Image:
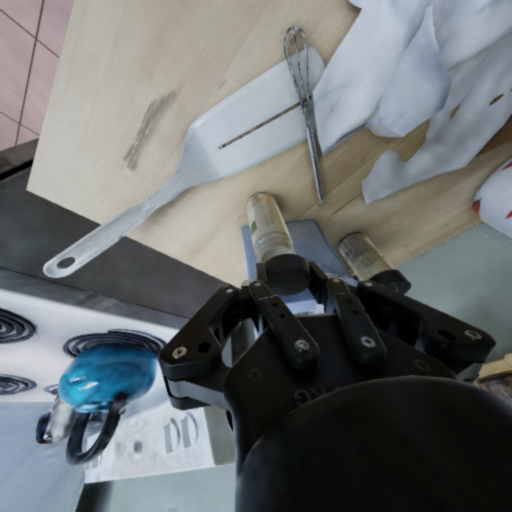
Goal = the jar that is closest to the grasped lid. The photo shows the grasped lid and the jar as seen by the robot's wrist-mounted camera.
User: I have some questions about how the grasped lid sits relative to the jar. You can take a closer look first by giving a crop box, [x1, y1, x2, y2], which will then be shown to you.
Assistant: [240, 210, 340, 310]
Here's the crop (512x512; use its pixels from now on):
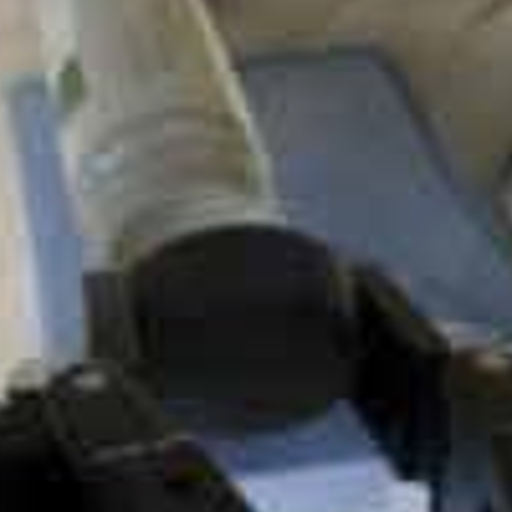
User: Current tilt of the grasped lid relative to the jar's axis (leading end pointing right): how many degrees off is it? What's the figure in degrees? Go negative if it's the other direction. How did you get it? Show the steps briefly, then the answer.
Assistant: Leading end at [230, 302]
10 mm back along its center line: [238, 349]
If it were straight, that would be at [244, 347]
The difference has a component of 7.1 px left
At about 5.97 px/mm, that's 7.1 / 5.97 = 1.2 mm
Its rear end leans asin(1.2 / 10) = 7° that way, so its leading end points right
So: +7
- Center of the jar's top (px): [190, 259]
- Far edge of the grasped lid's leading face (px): [249, 366]
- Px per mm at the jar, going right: 5.4
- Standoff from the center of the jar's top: 11.6 mm
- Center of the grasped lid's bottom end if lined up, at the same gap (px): [204, 306]
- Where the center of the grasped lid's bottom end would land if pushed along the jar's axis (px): [215, 256]
